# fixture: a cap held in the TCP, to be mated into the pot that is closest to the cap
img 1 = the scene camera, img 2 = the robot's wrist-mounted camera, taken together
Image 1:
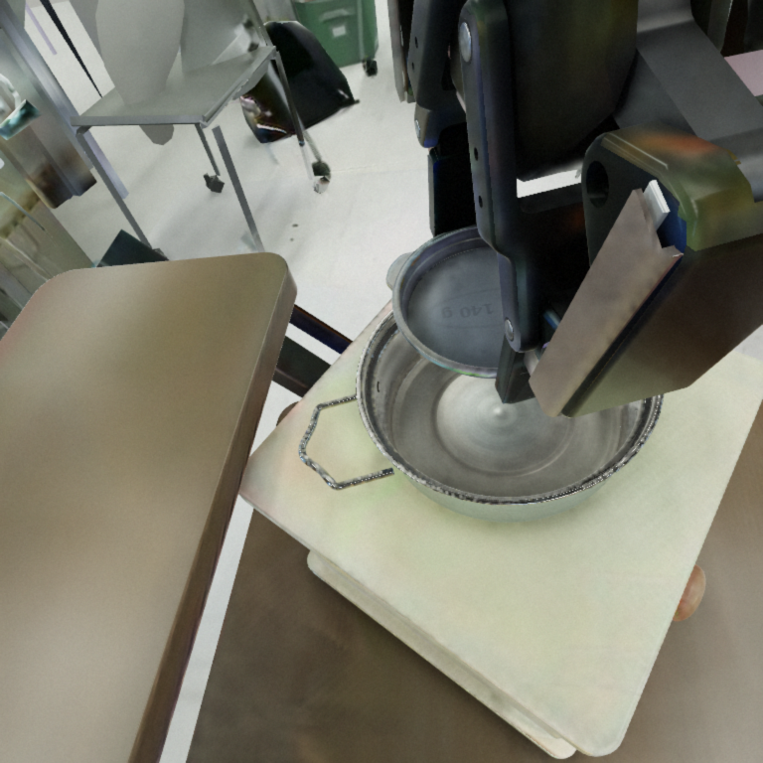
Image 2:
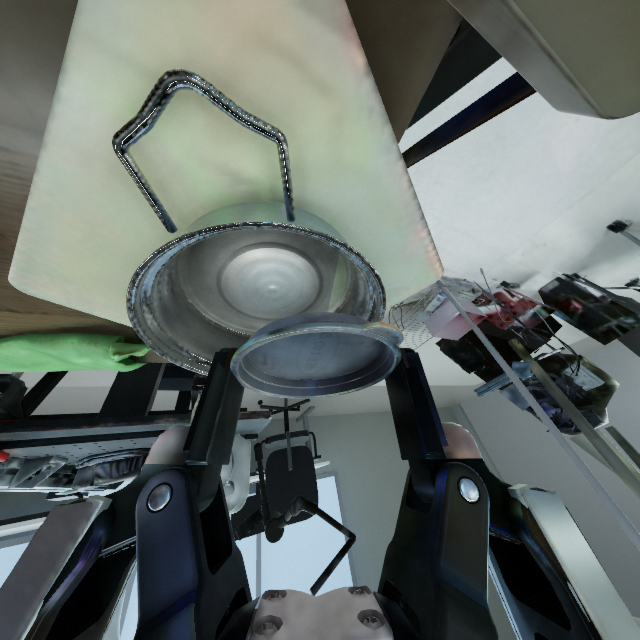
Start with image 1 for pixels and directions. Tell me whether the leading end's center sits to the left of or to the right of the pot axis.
left
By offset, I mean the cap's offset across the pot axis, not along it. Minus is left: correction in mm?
2.4 mm
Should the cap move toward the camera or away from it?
toward
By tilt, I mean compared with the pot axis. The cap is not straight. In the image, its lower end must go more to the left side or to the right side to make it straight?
right
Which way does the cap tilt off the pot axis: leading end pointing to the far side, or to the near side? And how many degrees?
far side, 4.0°
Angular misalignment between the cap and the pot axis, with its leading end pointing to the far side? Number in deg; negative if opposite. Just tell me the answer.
4.0
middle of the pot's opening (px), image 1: (500, 366)
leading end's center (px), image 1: (491, 307)
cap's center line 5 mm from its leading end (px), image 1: (491, 297)
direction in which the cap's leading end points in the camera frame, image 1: [0.14, 0.54, 0.83]
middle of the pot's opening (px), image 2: (274, 334)
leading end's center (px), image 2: (316, 354)
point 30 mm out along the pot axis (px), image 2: (277, 404)
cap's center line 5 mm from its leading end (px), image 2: (317, 364)
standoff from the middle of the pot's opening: 10.5 mm
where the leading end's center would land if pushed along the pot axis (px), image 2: (312, 334)
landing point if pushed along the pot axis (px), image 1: (492, 328)
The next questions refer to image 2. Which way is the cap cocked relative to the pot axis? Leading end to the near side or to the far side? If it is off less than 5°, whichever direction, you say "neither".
neither
